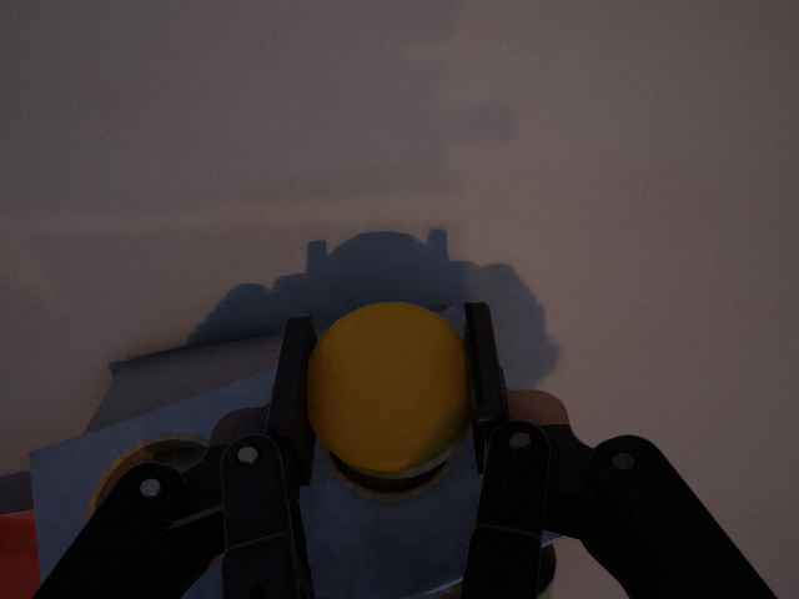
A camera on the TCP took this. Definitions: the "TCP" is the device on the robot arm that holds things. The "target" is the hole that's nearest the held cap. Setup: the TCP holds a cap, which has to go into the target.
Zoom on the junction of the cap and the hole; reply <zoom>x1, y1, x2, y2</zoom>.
<zoom>210, 240, 550, 580</zoom>
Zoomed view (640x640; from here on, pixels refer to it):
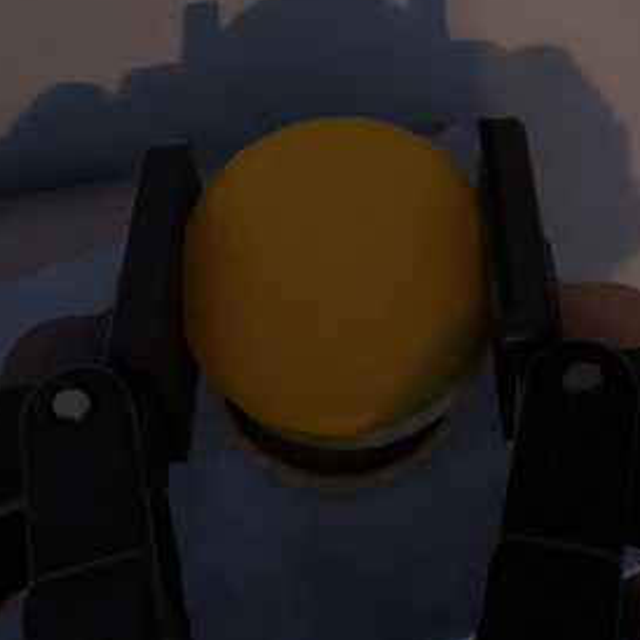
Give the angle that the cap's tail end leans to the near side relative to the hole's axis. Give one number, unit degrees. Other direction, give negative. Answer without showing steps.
5
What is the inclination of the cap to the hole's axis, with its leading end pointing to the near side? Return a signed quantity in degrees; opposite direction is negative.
-5
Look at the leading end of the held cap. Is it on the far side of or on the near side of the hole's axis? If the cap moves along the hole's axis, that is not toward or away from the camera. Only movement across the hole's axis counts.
near side
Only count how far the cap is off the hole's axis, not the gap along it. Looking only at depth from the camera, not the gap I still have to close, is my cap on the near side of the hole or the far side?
It's on the near side.
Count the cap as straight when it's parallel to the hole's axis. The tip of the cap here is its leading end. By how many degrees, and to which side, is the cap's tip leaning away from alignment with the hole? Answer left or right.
4 degrees, right
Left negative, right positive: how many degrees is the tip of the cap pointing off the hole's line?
4°
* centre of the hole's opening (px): [338, 349]
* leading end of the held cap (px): [346, 296]
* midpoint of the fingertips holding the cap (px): [338, 171]
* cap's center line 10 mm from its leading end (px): [340, 277]
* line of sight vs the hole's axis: 17°
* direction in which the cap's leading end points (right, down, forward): [0.08, 0.39, 0.92]
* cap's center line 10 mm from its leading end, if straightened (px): [345, 270]
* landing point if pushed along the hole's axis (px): [350, 377]
